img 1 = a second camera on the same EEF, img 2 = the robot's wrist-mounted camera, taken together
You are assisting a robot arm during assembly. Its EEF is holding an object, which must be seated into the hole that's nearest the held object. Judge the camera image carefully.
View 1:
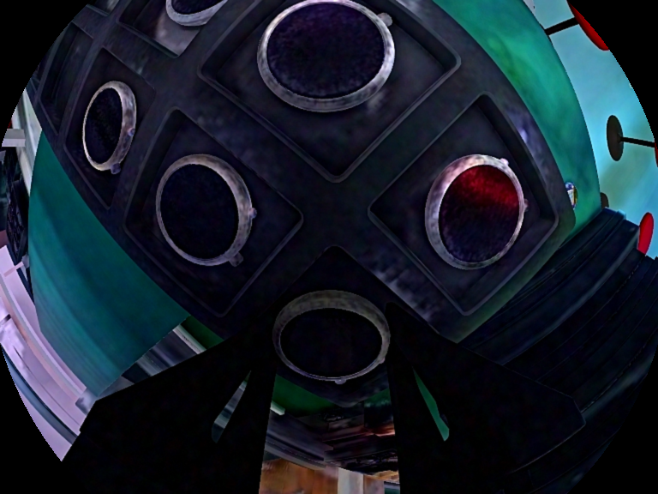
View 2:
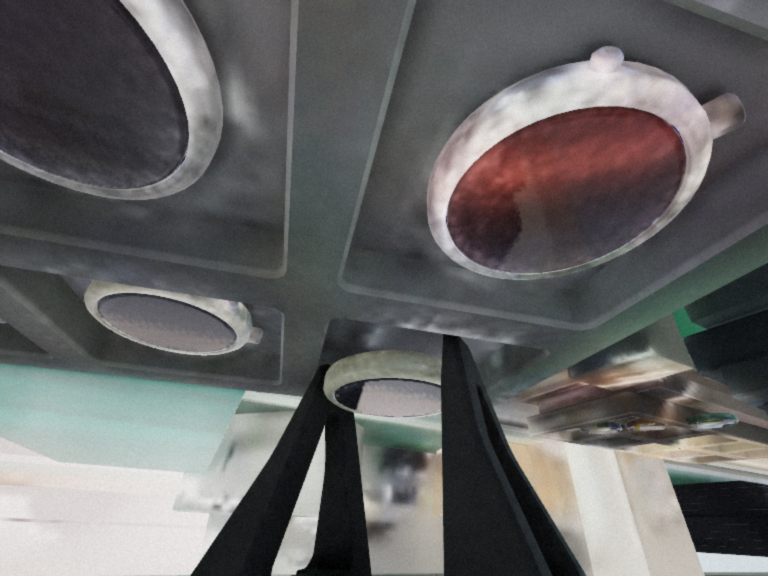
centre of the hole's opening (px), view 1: (341, 340)
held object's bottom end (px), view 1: (331, 334)
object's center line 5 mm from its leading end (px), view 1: (330, 343)
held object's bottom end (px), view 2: (394, 375)
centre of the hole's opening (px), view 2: (413, 373)
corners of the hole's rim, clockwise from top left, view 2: (329, 316), (554, 351), (463, 407), (309, 389)
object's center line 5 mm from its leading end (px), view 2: (394, 390)
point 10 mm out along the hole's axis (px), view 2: (413, 402)
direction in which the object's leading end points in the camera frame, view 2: [0.03, -0.82, 0.57]
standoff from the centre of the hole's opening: 2.1 mm
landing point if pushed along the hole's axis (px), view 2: (394, 369)
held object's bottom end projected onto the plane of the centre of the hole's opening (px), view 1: (331, 330)
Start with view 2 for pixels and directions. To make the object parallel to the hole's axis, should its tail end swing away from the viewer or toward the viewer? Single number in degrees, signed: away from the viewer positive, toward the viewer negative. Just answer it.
1
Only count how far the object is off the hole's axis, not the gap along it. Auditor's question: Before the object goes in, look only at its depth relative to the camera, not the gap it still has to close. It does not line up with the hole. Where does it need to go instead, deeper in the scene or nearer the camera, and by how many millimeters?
Deeper in the scene, 3.3 mm
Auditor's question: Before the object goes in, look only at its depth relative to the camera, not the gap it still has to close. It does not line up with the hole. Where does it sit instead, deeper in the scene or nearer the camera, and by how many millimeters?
Nearer the camera, 3.3 mm
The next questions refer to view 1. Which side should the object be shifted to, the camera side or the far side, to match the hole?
The far side, 5.6 mm.
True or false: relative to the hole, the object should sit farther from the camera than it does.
True
